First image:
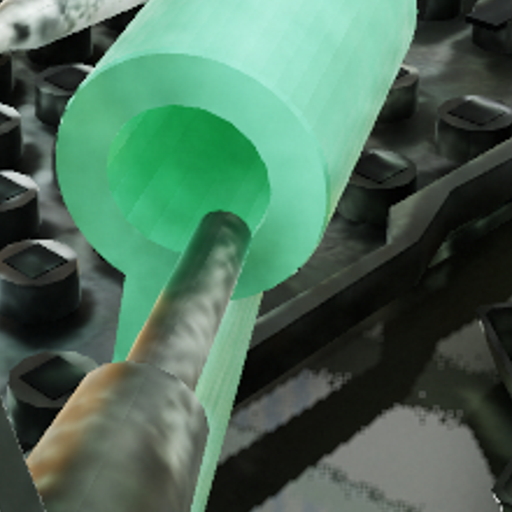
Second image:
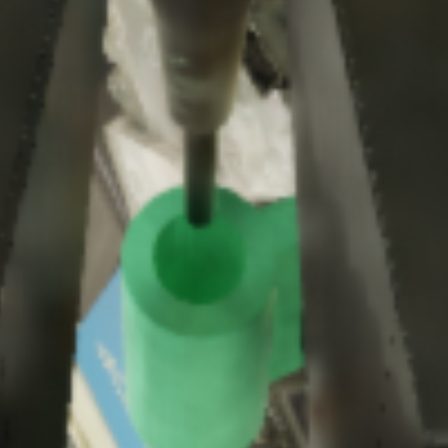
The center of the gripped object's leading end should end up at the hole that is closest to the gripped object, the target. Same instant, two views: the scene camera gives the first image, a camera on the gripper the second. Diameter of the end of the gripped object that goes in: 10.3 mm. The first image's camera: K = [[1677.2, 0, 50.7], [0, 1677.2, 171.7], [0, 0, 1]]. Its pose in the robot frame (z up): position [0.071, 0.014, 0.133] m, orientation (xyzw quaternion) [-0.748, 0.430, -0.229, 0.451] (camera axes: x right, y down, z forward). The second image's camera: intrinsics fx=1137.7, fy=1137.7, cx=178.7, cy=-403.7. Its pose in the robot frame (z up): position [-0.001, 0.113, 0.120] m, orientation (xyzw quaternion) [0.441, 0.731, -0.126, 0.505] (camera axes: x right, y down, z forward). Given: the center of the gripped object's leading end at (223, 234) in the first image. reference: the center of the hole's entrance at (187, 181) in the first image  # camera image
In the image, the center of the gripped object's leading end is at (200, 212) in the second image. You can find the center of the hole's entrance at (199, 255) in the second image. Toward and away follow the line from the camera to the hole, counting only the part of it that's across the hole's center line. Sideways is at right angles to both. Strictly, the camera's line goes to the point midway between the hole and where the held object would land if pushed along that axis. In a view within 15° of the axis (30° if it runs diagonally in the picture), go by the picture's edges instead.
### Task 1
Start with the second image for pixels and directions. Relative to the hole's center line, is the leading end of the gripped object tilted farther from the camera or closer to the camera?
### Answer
closer
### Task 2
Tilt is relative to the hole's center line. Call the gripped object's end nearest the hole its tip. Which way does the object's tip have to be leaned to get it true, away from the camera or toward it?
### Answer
Away
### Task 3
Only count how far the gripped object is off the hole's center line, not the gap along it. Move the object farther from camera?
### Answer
No
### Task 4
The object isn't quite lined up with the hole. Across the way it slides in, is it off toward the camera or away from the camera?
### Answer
away
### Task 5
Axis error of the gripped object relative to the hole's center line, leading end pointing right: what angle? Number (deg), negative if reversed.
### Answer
+1
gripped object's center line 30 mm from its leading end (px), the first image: (110, 488)
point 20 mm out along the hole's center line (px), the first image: (100, 321)
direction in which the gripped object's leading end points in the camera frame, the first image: [0.32, -0.49, 0.81]
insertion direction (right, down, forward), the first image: [0.36, -0.47, 0.81]
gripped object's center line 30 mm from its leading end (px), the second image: (200, 67)
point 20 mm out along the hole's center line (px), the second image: (201, 168)
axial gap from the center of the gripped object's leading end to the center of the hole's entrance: 3 mm
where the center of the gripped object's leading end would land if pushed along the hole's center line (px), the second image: (199, 224)
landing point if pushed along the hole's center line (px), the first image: (234, 216)
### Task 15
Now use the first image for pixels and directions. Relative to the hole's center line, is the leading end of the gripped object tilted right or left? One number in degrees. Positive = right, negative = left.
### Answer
-3
